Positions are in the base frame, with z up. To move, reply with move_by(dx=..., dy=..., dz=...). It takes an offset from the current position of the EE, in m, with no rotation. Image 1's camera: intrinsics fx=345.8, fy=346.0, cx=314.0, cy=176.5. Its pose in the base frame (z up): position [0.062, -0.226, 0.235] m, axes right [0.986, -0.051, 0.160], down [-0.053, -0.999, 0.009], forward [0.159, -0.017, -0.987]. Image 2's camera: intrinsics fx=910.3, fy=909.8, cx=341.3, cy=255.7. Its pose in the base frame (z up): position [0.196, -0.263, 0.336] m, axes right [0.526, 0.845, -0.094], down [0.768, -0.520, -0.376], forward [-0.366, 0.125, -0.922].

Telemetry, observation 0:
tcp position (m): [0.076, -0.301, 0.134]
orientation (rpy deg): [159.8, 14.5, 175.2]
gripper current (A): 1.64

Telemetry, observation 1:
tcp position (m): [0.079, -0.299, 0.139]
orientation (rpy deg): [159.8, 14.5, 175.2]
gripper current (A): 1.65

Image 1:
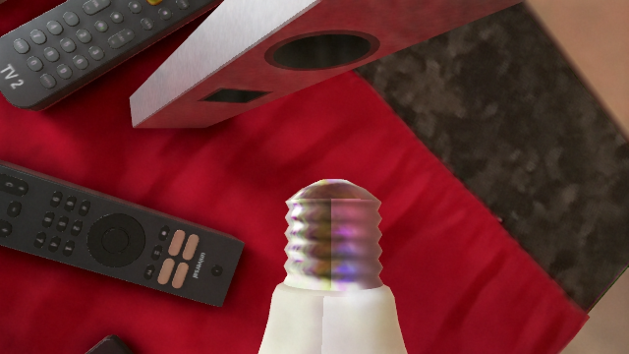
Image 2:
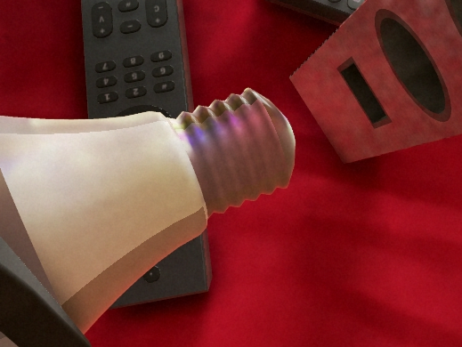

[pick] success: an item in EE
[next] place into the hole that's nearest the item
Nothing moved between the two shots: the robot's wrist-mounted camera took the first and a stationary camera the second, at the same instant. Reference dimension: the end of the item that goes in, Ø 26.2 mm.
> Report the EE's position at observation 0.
[0.076, -0.301, 0.134]

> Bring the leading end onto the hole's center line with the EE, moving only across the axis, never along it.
move_by(dx=0.001, dy=0.000, dz=-0.005)

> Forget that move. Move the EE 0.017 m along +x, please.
move_by(dx=0.017, dy=0.000, dz=0.000)

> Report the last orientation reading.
[159.8, 14.5, 175.2]
